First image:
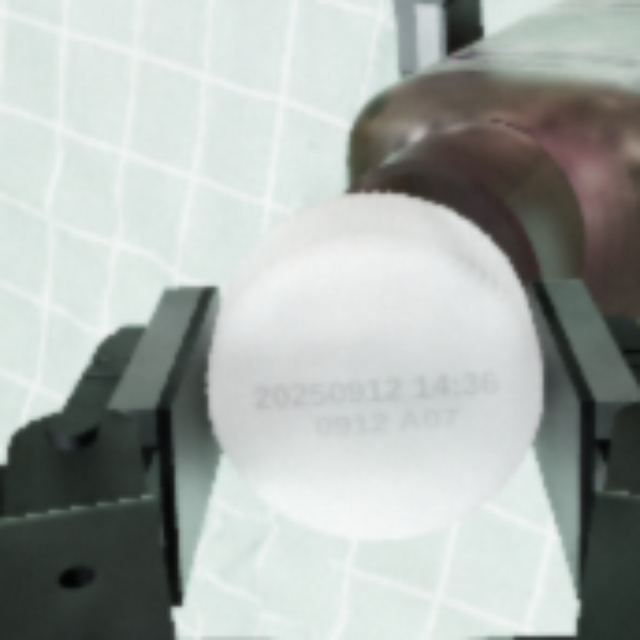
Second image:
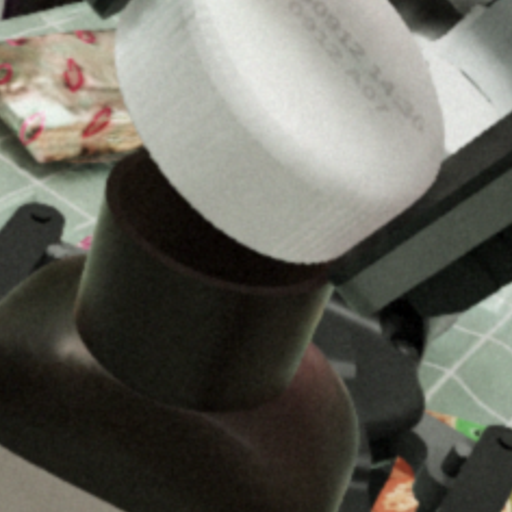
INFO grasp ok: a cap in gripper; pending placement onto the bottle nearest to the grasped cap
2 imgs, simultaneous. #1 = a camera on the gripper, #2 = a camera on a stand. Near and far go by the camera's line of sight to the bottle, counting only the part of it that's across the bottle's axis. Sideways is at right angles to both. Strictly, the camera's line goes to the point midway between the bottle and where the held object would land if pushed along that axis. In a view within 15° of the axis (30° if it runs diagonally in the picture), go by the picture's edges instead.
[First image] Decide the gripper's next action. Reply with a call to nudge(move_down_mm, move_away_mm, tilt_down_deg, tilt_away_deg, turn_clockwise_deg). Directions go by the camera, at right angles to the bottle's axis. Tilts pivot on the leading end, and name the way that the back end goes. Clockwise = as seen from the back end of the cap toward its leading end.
nudge(-1.4, -2.4, -21, 17, 0)
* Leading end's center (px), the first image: (373, 337)
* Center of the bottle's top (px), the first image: (427, 276)
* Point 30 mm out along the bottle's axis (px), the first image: (326, 365)
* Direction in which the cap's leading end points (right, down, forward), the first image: [0.02, -0.26, 0.97]
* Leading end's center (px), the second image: (249, 120)
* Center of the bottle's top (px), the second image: (228, 214)
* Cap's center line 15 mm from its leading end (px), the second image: (329, 51)
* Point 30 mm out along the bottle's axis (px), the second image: (296, 15)
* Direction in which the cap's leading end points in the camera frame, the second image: [-0.64, 0.43, 0.64]
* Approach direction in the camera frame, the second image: [-0.29, 0.74, 0.61]
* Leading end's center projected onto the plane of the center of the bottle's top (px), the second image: (216, 220)
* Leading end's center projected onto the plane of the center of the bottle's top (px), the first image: (422, 293)
